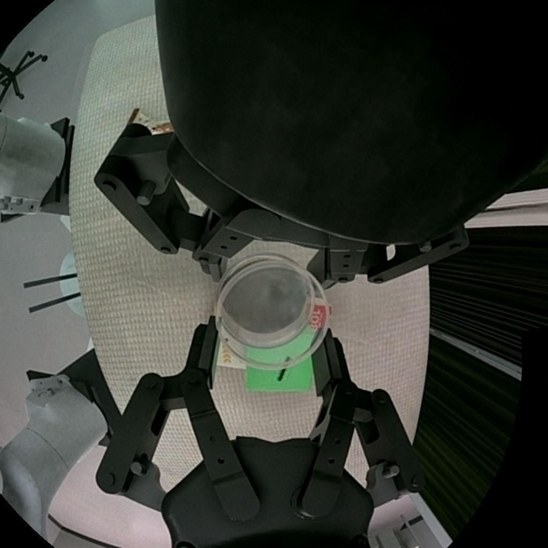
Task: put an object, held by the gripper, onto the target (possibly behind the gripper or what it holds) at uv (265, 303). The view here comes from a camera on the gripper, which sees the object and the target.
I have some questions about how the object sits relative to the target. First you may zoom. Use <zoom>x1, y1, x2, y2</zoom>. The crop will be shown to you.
<zoom>180, 170, 420, 410</zoom>
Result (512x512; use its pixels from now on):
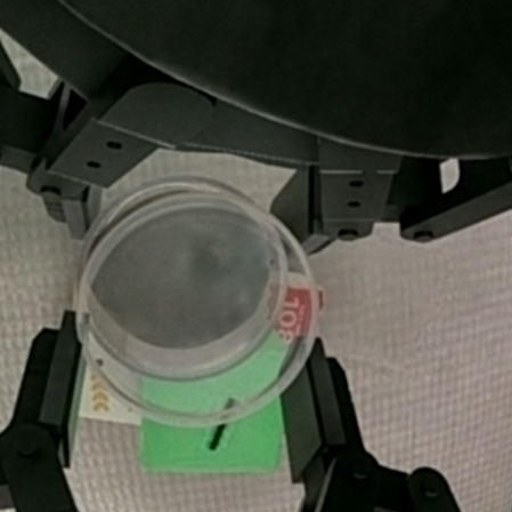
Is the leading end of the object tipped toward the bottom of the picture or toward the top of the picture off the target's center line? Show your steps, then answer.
Leading end at (198, 312)
10 mm back along its center line: (202, 325)
If it were straight, that would be at (202, 323)
The difference has a component of 1.8 px toward the bottom of the picture
At about 3.92 px/mm, that's 1.8 / 3.92 = 0.5 mm
Its back end leans asin(0.5 / 10) = 3° that way, so its leading end points toward the top of the picture
Answer: up
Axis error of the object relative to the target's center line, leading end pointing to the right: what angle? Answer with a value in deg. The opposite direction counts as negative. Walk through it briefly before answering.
Leading end at (198, 312)
10 mm back along its center line: (202, 325)
If it were straight, that would be at (202, 323)
The difference has a component of 0.7 px to the right
At about 4.11 px/mm, that's 0.7 / 4.11 = 0.2 mm
Its back end leans asin(0.2 / 10) = 1° that way, so its leading end points to the left
Answer: -1
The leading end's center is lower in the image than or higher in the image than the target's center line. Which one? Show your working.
Leading end at (198, 312), target at (183, 284)
Gap along the axis ≈ 7.4 mm
Pushed straight on, it lands at (195, 304)
Its miss has a component of 21.0 px toward the bottom of the picture
Scale that way ≈ 3.55 px/mm
Offset = 21.0 / 3.55 = 5.9 mm
Answer: lower
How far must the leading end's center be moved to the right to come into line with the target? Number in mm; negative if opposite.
-3.4
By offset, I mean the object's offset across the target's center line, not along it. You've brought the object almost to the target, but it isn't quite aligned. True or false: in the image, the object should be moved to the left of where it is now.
True
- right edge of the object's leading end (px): (313, 307)
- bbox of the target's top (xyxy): [74, 174, 289, 384]
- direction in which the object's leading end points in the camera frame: [-0.12, -0.15, 0.98]
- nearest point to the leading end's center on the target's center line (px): (185, 290)
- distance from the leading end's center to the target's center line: 6.8 mm
